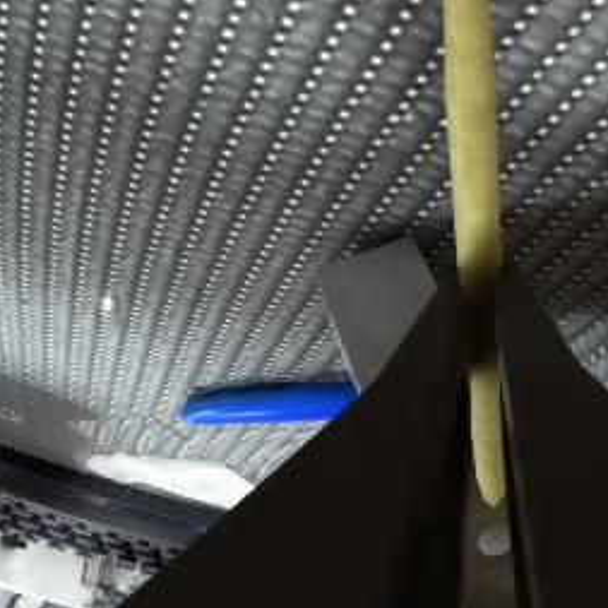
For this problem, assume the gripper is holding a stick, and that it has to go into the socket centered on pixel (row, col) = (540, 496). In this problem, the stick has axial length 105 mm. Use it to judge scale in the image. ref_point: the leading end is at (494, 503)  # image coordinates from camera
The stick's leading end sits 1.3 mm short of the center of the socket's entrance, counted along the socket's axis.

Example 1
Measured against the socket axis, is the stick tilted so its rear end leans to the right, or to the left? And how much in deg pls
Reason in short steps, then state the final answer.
Leading end at (494, 503)
50 mm back along its center line: (482, 323)
If it were straight, that would be at (492, 399)
The difference has a component of 9.8 px to the left
At about 7.01 px/mm, that's 9.8 / 7.01 = 1.4 mm
Its rear end leans asin(1.4 / 50) = 2° that way, so its leading end points to the right
So: left, 2 degrees
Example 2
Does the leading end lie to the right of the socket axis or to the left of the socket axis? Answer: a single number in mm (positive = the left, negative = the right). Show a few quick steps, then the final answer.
Leading end at (494, 503), socket at (496, 540)
Gap along the axis ≈ 1.3 mm
Pushed straight in, it lands at (494, 505)
Its miss has a component of 1.8 px to the left
Scale that way ≈ 5.18 px/mm
Offset = 1.8 / 5.18 = 0.3 mm
So: 0.3
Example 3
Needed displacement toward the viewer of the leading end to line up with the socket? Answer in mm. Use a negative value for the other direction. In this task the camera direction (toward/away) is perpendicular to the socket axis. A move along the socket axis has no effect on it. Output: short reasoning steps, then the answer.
Leading end at (494, 503), socket at (496, 540)
Gap along the axis ≈ 1.3 mm
Pushed straight in, it lands at (494, 505)
Its miss has a component of 35.8 px away from the viewer
Scale that way ≈ 4.78 px/mm
Offset = 35.8 / 4.78 = 7.5 mm
So: 7.5
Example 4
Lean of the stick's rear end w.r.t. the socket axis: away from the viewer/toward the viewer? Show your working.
Leading end at (494, 503)
50 mm back along its center line: (482, 323)
If it were straight, that would be at (492, 399)
The difference has a component of 81.7 px away from the viewer
At about 6.12 px/mm, that's 81.7 / 6.12 = 13.3 mm
Its rear end leans asin(13.3 / 50) = 15° that way, so its leading end points toward the viewer
So: away
